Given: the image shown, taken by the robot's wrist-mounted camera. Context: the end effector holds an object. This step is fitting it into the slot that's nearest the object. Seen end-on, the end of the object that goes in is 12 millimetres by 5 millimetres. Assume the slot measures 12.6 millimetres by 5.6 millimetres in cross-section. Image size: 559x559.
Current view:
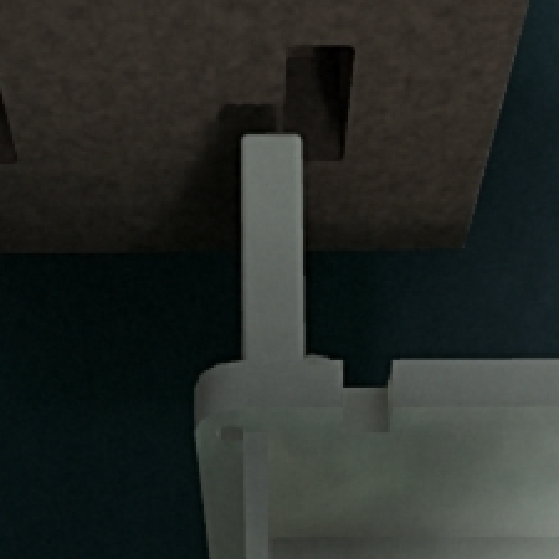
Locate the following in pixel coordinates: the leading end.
(270, 182)
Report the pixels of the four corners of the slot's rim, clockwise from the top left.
(286, 45), (355, 45), (343, 161), (281, 162)
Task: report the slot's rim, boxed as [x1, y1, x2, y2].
[281, 45, 355, 162]
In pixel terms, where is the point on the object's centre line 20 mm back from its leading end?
(273, 400)
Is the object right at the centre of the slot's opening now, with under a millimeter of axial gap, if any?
No
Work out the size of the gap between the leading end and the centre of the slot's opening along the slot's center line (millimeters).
5.7
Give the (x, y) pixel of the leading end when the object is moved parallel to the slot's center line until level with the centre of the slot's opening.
(269, 123)
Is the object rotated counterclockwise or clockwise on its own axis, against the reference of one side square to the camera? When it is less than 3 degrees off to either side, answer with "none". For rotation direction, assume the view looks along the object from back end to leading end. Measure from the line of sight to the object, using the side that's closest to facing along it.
none
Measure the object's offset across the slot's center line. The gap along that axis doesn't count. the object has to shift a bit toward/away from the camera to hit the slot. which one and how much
toward, 1.5 mm
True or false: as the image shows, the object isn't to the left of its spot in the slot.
False
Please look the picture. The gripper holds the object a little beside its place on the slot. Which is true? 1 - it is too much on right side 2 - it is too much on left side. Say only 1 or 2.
2
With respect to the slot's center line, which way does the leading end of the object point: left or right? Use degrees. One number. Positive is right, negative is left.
+1
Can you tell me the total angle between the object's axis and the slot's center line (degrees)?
2
